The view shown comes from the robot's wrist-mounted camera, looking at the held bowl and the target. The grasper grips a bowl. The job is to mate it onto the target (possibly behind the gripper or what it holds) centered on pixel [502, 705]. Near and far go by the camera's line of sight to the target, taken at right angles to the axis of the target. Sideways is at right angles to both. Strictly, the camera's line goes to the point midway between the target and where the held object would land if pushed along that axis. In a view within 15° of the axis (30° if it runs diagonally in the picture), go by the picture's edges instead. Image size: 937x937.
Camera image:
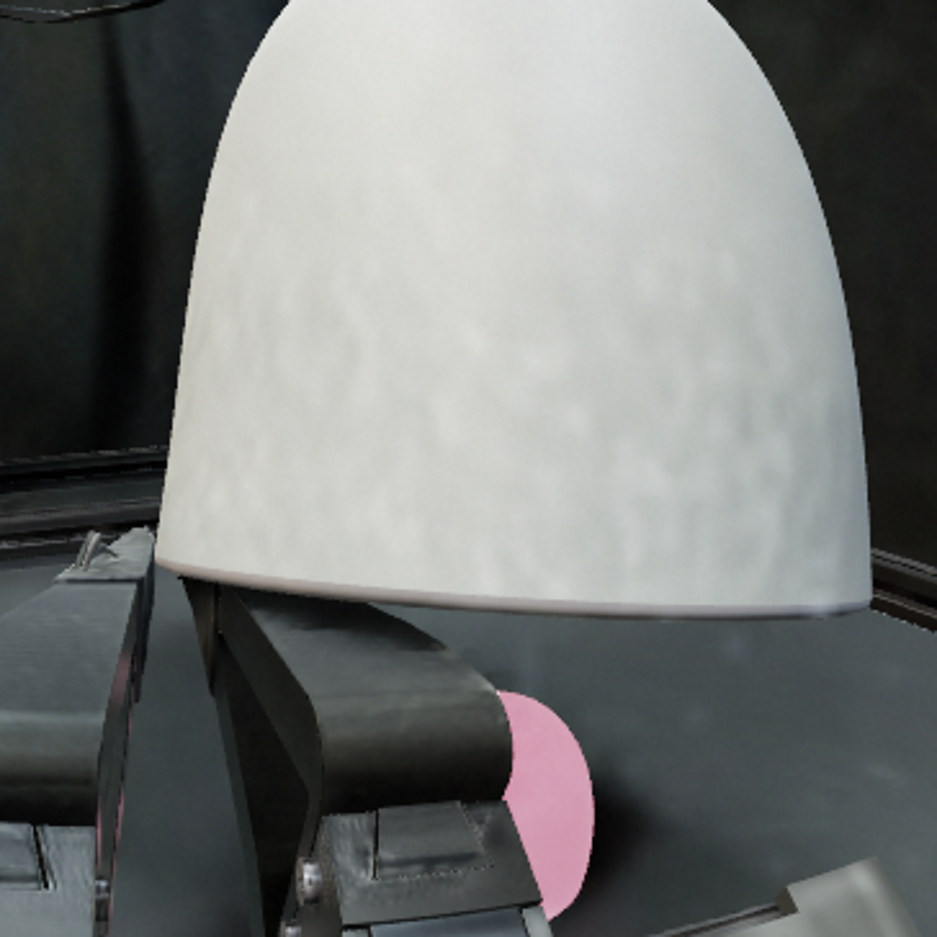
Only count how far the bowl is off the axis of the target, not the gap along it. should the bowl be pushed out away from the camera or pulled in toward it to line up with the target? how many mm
pushed out away from the camera, 2.5 mm
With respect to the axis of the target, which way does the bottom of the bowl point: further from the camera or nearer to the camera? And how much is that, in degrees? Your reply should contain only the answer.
nearer, 15°
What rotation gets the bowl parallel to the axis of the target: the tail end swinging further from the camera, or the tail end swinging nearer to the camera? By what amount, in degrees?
nearer, 15°
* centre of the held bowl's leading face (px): (512, 585)
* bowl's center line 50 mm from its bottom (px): (517, 299)
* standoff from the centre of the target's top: 24.1 mm
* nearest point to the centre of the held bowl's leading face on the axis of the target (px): (514, 581)
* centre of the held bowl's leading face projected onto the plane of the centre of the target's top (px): (499, 711)
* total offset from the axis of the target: 2.5 mm
